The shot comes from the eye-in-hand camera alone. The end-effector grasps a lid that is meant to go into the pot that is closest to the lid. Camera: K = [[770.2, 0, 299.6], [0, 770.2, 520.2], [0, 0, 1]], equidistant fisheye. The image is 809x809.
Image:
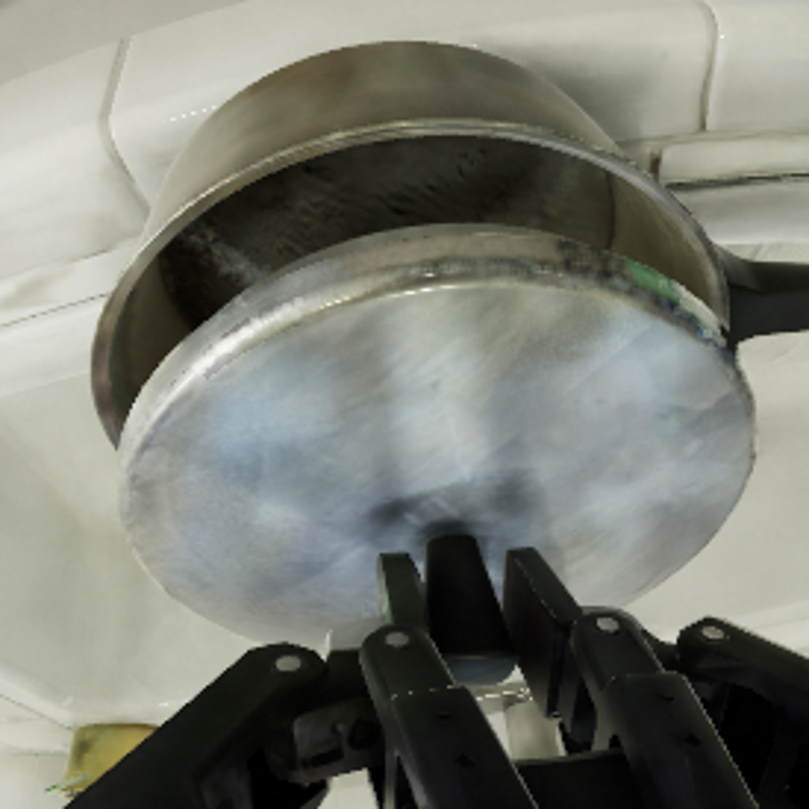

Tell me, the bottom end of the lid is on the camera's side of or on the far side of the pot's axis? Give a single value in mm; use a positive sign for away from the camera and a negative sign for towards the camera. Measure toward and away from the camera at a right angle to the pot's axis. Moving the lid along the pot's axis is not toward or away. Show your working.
Leading end at (436, 454), pot at (420, 401)
Gap along the axis ≈ 8.0 mm
Pushed straight in, it lands at (431, 428)
Its miss has a component of 28.3 px away from the camera
Scale that way ≈ 2.31 px/mm
Offset = 28.3 / 2.31 = 12.3 mm
So: 12.3
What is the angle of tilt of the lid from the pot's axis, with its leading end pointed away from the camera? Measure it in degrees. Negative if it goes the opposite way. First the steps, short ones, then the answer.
If it were straight, the lid would be seen about 57° from end-on
It's seen about 52° from end-on
Its rear end leans 57 - 52 = 5° towards the camera, so its leading end points away from the camera
So: 5
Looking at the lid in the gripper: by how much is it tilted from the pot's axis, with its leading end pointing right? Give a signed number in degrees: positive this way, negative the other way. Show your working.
Leading end at (436, 454)
50 mm back along its center line: (464, 633)
If it were straight, that would be at (464, 640)
The difference has a component of 0.0 px right
At about 4.49 px/mm, that's 0.0 / 4.49 = 0.0 mm
Its rear end leans asin(0.0 / 50) = 0° that way
So: 0
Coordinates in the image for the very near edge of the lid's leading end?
(395, 227)
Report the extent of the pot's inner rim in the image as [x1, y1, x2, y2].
[101, 134, 718, 545]
